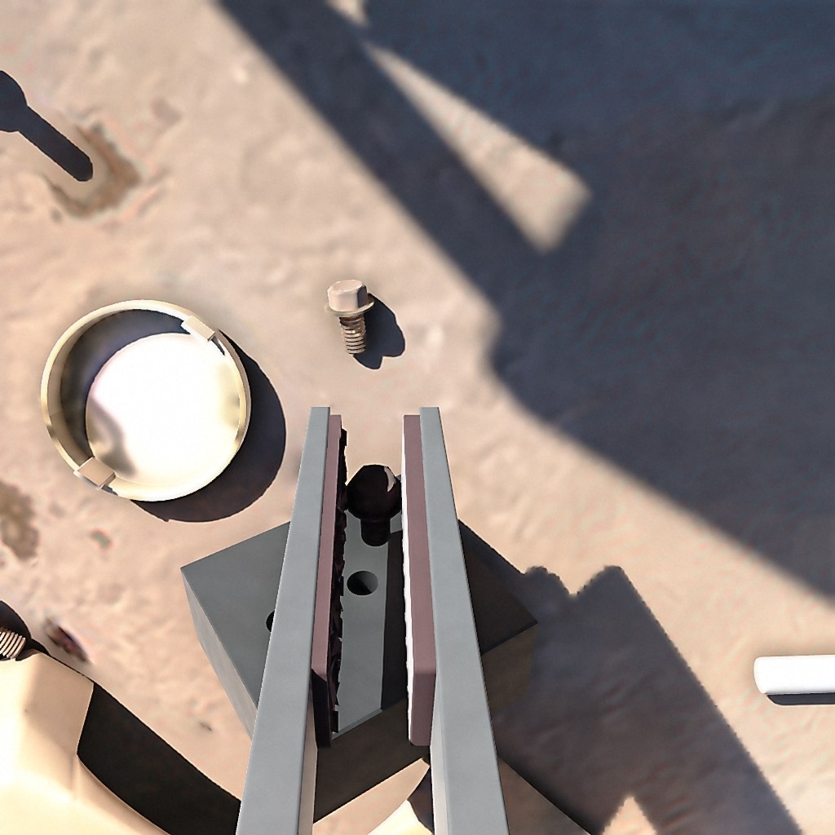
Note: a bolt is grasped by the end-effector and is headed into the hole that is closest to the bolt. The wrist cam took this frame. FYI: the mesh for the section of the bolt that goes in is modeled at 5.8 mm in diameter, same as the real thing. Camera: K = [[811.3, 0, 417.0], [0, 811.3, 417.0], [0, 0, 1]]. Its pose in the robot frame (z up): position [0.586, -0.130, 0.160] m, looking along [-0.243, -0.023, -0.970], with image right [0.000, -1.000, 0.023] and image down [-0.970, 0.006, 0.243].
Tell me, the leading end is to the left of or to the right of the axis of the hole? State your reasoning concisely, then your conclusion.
Leading end at (375, 536), hole at (362, 582)
Gap along the axis ≈ 10.2 mm
Pushed straight in, it lands at (376, 570)
Its miss has a component of 14.4 px to the right
Scale that way ≈ 4.86 px/mm
Offset = 14.4 / 4.86 = 3.0 mm
Answer: right
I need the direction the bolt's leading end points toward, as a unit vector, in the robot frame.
[-0.83, 0.01, -0.56]
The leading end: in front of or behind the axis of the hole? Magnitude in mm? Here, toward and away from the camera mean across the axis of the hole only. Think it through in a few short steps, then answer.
Leading end at (375, 536), hole at (362, 582)
Gap along the axis ≈ 10.2 mm
Pushed straight in, it lands at (376, 570)
Its miss has a component of 12.0 px away from the viewer
Scale that way ≈ 3.73 px/mm
Offset = 12.0 / 3.73 = 3.2 mm
Answer: 3.2 mm behind
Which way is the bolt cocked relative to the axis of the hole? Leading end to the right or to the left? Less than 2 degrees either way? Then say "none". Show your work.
Leading end at (375, 536)
10 mm back along its center line: (375, 506)
If it were straight, that would be at (374, 499)
The difference has a component of 0.0 px to the left
At about 5.22 px/mm, that's 0.0 / 5.22 = 0.0 mm
Its back end leans asin(0.0 / 10) = 0° that way
Answer: none
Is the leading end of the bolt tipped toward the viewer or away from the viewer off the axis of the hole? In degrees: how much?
10 degrees away
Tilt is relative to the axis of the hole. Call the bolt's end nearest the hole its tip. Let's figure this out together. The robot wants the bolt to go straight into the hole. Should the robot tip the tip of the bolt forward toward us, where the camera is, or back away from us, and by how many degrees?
Forward toward us, 10 degrees.
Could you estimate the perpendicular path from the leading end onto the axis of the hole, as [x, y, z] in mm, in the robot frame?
[-1.4, 2.8, 3.1]
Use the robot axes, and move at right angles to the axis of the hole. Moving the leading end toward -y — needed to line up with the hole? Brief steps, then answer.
Move to the right ≈ -3.0 mm, along [0.02, -1.00, -0.05]
Move away from the viewer ≈ -3.2 mm, along [0.41, 0.05, -0.91]
y: -3.0 × -1.0 + -3.2 × 0.05 = 2.8 mm
Answer: no
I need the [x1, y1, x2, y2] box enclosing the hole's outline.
[346, 570, 378, 595]
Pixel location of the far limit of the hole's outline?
(362, 570)
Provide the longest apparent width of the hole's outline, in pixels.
32
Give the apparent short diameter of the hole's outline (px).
25
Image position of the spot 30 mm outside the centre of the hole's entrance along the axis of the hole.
(357, 473)
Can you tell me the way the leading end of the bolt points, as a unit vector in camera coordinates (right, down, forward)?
[-0.02, 0.67, 0.74]
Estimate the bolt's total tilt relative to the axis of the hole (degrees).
10
